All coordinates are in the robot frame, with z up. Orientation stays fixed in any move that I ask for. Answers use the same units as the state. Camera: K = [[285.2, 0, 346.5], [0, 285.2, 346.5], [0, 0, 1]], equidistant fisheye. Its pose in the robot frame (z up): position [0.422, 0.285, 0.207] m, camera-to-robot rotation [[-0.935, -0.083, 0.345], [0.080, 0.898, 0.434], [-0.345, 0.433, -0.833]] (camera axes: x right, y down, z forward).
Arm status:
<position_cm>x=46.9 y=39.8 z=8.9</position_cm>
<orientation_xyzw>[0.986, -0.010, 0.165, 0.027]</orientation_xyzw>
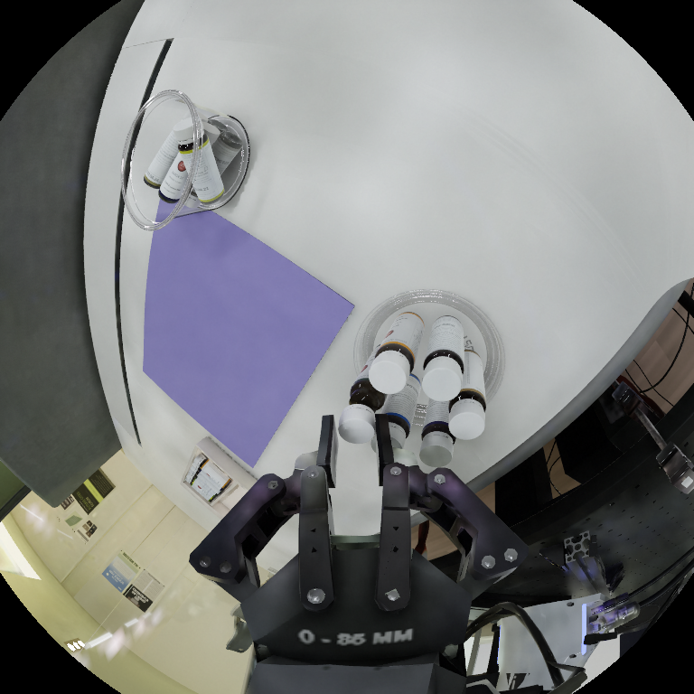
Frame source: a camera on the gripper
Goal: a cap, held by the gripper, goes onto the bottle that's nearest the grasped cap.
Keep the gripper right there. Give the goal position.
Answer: x=46.9 y=39.8 z=8.9
